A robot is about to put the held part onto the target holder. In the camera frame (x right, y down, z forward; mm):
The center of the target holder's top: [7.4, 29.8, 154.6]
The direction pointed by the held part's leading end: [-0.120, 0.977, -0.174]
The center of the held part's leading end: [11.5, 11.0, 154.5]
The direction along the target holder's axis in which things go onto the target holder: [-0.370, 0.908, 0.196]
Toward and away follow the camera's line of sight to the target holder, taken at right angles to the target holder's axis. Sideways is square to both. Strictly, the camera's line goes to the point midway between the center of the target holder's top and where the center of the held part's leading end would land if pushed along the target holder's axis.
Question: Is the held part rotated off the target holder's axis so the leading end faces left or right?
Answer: Right

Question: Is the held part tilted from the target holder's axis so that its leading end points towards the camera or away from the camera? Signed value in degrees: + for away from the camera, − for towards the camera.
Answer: -20.0

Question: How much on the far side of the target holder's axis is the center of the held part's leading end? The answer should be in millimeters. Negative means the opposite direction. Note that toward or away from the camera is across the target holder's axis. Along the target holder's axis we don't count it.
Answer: 3

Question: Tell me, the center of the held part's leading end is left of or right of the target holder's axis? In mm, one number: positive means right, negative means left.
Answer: -4
